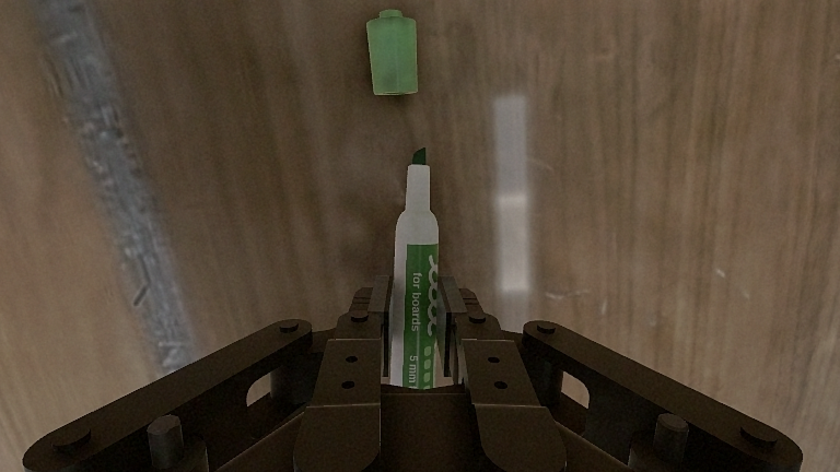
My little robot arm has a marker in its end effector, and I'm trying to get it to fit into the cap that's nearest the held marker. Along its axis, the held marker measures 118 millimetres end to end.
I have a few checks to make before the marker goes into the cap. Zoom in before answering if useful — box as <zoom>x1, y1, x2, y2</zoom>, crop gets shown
<zoom>330, 50, 510, 230</zoom>
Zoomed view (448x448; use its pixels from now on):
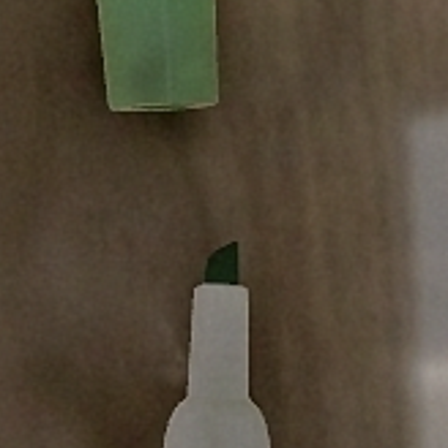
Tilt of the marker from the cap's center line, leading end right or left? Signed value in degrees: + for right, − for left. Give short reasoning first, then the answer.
Leading end at (228, 241)
20 mm back along its center line: (224, 377)
If it were straight, that would be at (234, 374)
The difference has a component of 11.1 px left
At about 6.62 px/mm, that's 11.1 / 6.62 = 1.7 mm
Its rear end leans asin(1.7 / 20) = 5° that way, so its leading end points right
Answer: +5
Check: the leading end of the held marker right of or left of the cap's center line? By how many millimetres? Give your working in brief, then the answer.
Leading end at (228, 241), cap at (163, 106)
Gap along the axis ≈ 19.5 mm
Pushed straight in, it lands at (221, 102)
Its miss has a component of 57.9 px right
Scale that way ≈ 6.99 px/mm
Offset = 57.9 / 6.99 = 8.3 mm
Answer: Right, 8.3 mm
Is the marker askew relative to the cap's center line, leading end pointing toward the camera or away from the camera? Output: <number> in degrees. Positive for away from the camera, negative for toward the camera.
+10
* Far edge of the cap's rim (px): (164, 109)
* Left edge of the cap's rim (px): (129, 108)
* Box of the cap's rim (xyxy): [130, 104, 196, 109]
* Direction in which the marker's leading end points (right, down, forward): [0.03, -1.00, -0.10]
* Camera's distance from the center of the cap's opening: 15.5 cm
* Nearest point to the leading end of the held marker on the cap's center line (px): (172, 243)
